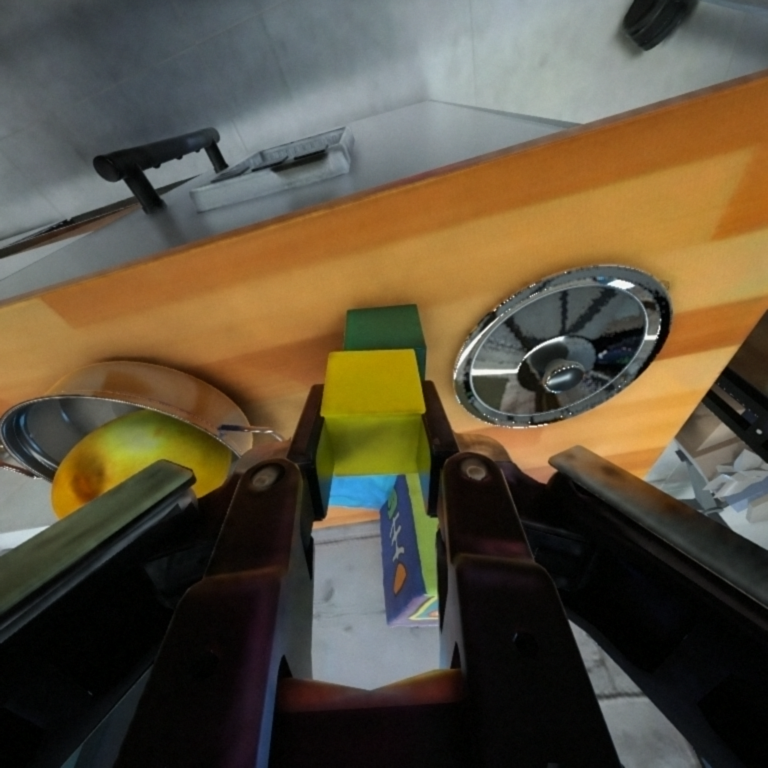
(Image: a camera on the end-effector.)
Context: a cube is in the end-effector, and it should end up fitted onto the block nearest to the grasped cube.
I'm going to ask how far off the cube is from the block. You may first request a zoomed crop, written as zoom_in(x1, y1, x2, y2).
zoom_in(280, 260, 490, 470)
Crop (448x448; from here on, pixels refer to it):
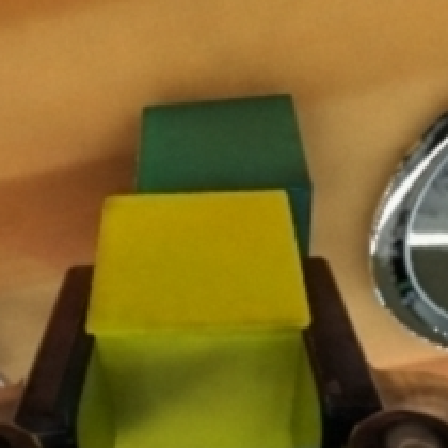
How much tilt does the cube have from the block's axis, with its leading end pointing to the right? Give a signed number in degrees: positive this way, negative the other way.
0
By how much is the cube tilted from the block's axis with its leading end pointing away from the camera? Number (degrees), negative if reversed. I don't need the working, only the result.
1
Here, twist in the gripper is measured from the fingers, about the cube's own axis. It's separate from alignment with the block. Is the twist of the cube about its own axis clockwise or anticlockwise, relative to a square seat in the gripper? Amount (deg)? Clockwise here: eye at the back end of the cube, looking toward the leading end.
0°
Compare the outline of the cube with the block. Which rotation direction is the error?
Clockwise
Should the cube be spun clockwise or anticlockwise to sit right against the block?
anticlockwise
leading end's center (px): (199, 263)
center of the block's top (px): (227, 259)
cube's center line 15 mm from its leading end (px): (200, 328)
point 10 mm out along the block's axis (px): (230, 301)
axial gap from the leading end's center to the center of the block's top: 1.5 mm
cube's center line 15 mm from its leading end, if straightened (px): (201, 329)
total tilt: 1°
